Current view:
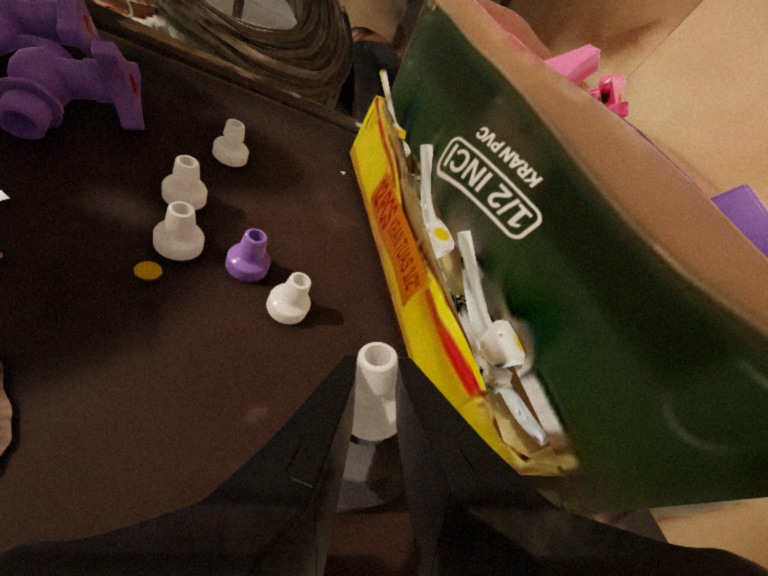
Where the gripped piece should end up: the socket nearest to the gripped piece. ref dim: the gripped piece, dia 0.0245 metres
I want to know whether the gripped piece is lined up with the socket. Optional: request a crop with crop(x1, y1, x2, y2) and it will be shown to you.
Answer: crop(220, 310, 460, 550)
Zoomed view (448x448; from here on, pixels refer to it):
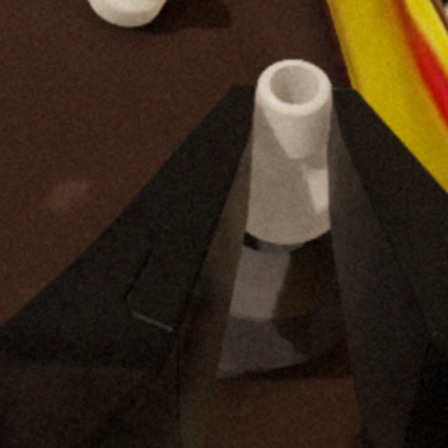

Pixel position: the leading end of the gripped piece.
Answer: (285, 183)

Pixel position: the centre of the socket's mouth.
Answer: (274, 194)

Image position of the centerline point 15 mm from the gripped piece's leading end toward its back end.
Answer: (290, 134)

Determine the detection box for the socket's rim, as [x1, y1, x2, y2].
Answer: [215, 143, 332, 253]

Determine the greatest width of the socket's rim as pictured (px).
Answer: 117

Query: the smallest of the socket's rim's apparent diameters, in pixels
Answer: 109

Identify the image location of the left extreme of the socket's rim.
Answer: (215, 189)

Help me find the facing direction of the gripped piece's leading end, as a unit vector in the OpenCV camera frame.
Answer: [-0.07, 0.80, 0.60]

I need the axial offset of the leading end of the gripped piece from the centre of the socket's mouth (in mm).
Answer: 19.6

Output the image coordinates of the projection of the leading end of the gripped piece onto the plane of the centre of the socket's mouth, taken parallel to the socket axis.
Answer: (280, 234)

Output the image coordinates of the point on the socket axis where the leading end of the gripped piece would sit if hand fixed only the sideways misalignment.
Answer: (278, 142)

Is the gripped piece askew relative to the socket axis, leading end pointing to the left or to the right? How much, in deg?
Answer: 0°

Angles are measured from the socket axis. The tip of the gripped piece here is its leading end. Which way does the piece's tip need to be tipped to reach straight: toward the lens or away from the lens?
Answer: Away from the lens, by 2°.

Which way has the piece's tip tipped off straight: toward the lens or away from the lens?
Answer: Toward the lens, by 2°.

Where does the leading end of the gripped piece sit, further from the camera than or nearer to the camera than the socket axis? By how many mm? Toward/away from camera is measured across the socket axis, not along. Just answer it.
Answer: 8.9 mm nearer
